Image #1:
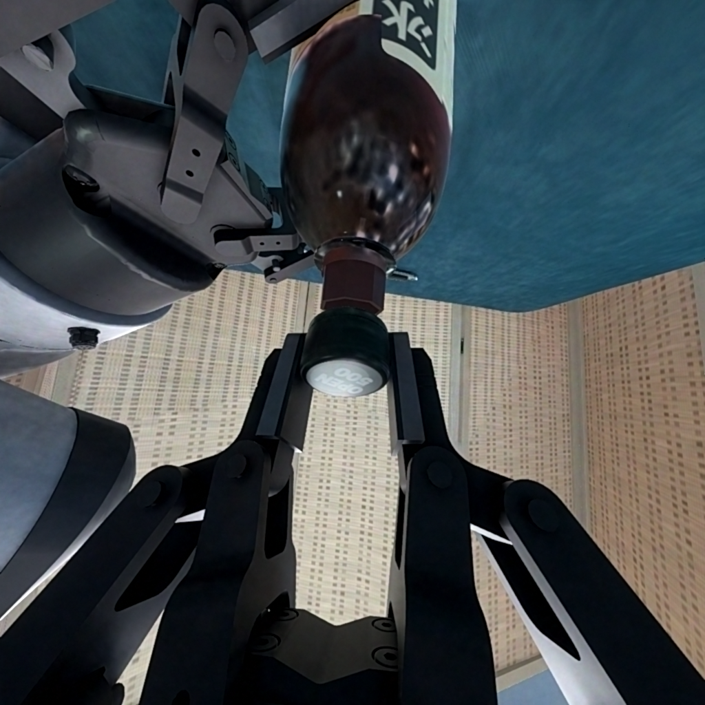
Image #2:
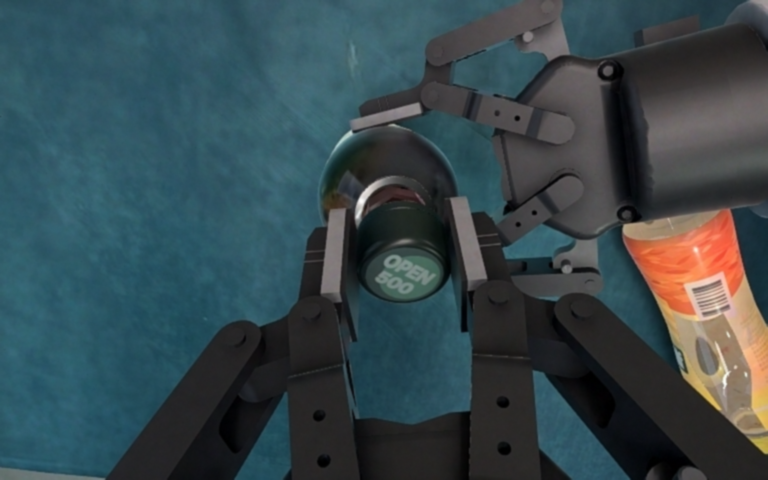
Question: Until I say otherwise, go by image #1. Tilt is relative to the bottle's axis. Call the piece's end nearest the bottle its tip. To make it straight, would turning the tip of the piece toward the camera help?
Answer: Yes
